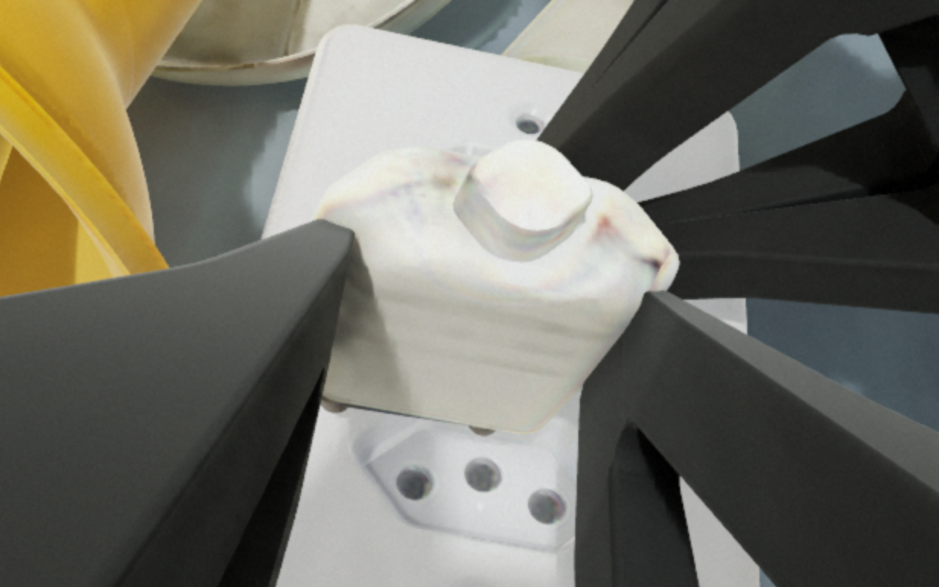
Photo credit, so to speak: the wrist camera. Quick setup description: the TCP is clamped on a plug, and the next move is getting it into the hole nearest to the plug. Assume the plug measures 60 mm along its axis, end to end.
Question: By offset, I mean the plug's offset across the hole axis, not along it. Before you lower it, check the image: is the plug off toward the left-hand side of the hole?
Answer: Yes
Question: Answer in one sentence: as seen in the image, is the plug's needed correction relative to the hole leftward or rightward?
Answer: Its needed correction is rightward.
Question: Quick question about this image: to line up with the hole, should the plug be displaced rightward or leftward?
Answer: It should be displaced rightward.
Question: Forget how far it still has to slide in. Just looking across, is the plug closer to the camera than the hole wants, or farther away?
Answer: farther away
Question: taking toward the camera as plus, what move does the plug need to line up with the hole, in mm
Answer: +1.4 mm
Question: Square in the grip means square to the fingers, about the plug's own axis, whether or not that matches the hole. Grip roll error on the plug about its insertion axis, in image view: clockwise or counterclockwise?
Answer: counterclockwise
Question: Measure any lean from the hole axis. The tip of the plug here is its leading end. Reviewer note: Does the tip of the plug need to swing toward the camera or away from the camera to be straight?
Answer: The tip needs to swing 7° toward the camera.
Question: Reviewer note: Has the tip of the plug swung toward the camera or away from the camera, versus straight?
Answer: The tip has swung 7° away from the camera.
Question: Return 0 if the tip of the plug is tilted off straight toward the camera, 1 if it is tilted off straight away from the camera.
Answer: 1
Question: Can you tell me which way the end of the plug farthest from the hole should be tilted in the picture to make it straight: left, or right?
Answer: Left
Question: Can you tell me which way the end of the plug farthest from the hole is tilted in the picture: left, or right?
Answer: Right
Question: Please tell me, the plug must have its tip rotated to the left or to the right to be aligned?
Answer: To the right.
